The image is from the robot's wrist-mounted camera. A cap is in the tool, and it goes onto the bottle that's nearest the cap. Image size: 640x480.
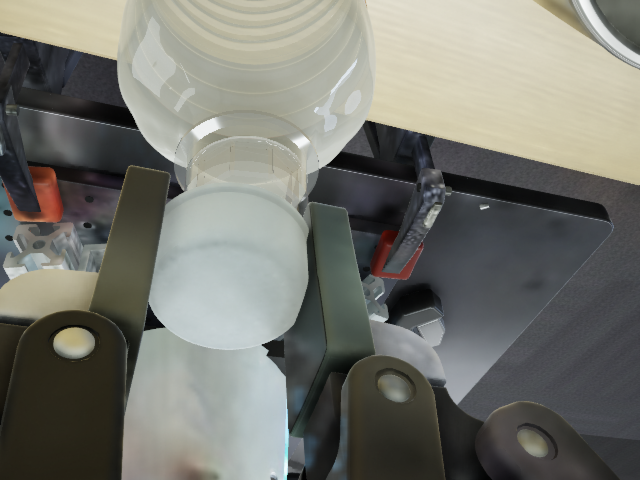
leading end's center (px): (231, 250)
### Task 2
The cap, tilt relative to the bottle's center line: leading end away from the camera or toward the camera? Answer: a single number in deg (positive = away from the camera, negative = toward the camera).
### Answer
11
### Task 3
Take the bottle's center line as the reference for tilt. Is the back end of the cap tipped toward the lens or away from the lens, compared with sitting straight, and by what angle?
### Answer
Toward the lens, 11°
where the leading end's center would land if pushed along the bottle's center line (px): (233, 183)
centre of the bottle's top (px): (246, 208)
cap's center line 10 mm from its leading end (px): (229, 288)
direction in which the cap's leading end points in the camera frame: [-0.07, -0.61, 0.79]
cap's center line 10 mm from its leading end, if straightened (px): (229, 296)
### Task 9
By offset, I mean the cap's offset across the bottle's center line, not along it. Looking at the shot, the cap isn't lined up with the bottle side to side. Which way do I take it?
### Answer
Right
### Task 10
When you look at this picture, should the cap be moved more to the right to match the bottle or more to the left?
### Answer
right
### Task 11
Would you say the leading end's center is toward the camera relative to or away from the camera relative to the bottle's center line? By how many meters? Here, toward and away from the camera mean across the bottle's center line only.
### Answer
toward, 0.0068 m
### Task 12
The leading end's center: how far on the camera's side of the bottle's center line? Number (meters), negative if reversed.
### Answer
0.0068
